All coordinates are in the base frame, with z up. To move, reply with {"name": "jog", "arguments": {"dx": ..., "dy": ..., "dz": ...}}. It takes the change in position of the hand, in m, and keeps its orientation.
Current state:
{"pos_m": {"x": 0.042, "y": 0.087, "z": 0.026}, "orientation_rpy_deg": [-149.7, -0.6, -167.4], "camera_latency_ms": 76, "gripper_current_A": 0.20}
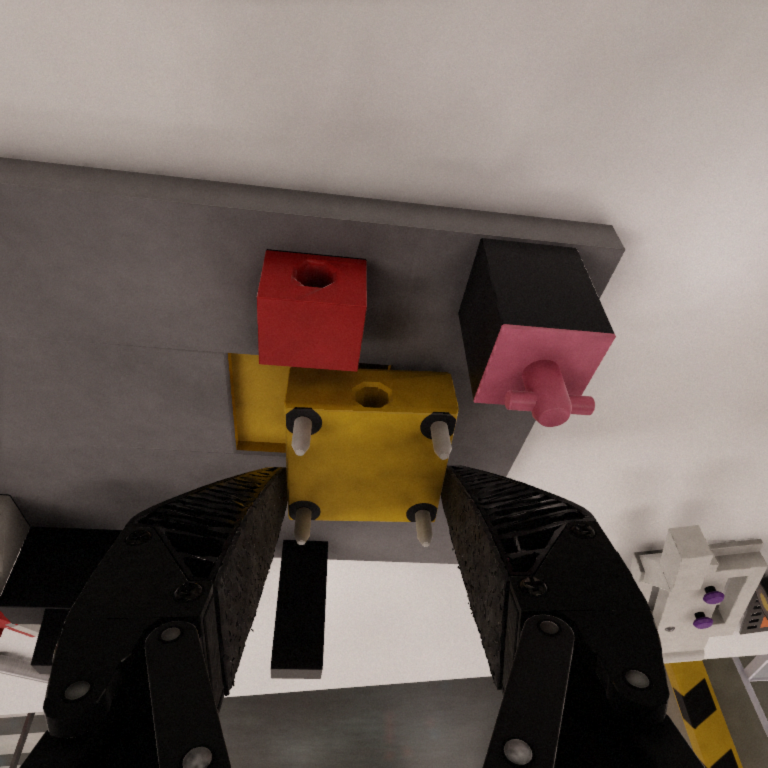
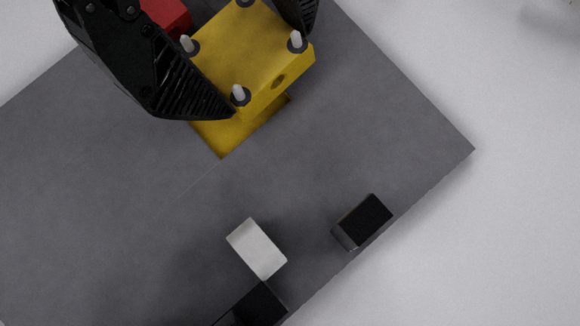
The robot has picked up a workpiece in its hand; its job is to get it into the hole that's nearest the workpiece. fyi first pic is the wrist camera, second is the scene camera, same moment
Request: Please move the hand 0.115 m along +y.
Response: {"name": "jog", "arguments": {"dx": 0.000, "dy": 0.115, "dz": 0.000}}

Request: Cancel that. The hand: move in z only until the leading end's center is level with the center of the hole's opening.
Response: {"name": "jog", "arguments": {"dx": 0.000, "dy": 0.000, "dz": -0.005}}

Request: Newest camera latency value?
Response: 76 ms
